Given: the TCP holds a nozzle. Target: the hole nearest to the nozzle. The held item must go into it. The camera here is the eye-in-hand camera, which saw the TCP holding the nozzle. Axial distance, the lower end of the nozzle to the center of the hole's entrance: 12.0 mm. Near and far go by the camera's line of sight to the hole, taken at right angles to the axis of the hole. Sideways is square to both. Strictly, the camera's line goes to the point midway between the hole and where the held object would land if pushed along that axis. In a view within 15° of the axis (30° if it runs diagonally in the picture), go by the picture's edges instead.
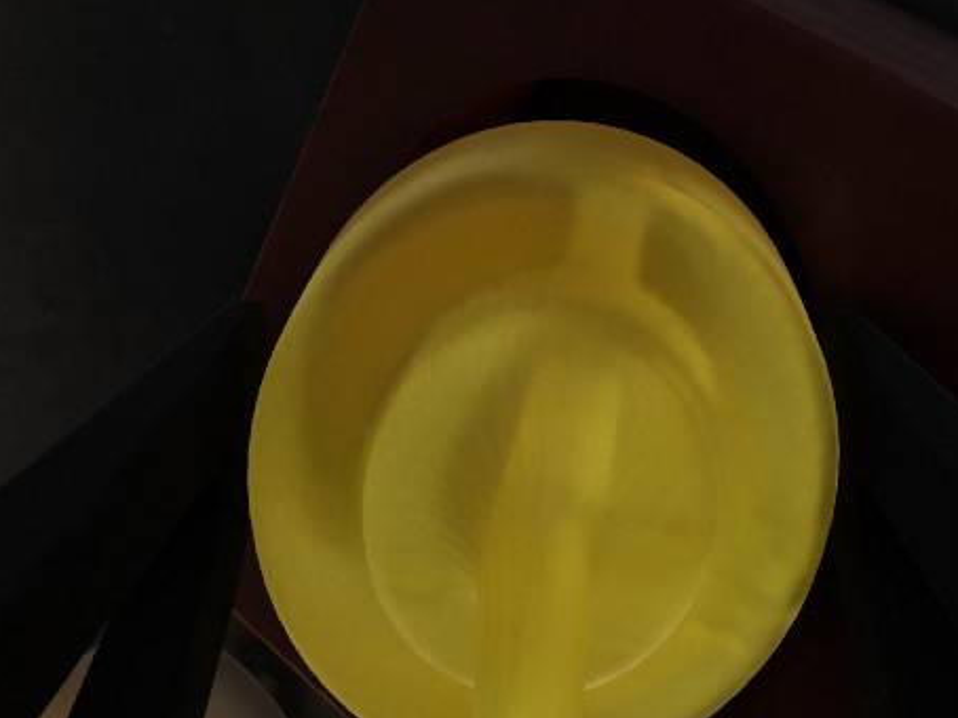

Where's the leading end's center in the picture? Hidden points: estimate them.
(547, 387)

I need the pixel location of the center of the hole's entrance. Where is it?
(570, 332)

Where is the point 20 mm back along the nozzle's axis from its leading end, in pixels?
(541, 503)

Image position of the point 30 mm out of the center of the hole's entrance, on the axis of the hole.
(440, 466)

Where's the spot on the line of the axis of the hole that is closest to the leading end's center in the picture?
(526, 377)

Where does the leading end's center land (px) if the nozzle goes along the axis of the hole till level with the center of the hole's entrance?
(589, 341)

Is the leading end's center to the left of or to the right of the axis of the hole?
Right

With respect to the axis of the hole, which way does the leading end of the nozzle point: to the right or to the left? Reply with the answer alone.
Left
